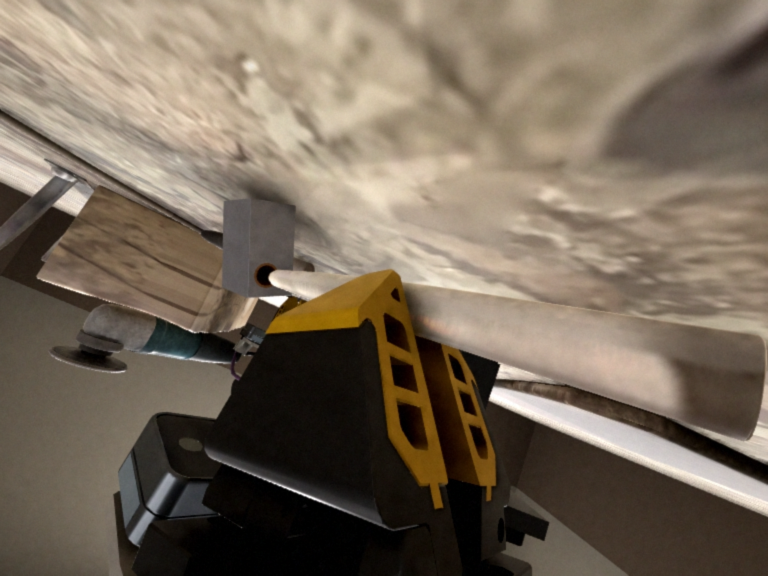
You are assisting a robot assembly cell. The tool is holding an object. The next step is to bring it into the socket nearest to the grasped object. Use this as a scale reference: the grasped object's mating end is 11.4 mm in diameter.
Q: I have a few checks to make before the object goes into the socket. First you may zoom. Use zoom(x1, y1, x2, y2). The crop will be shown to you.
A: zoom(230, 230, 330, 330)
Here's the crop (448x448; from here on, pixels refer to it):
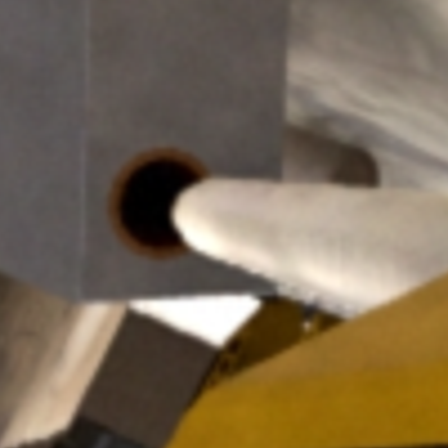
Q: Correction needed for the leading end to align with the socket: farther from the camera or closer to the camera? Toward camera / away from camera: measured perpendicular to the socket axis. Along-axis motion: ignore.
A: Farther
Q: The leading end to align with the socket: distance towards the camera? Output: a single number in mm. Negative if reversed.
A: -4.1
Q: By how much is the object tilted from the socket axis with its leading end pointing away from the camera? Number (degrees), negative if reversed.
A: -1
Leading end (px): [195, 211]
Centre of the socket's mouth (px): [163, 204]
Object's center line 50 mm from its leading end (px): [440, 268]
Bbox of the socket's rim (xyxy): [118, 158, 207, 249]
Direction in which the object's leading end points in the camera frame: [-0.72, -0.13, 0.68]
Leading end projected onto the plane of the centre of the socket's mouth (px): [135, 195]
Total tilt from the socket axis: 2 degrees
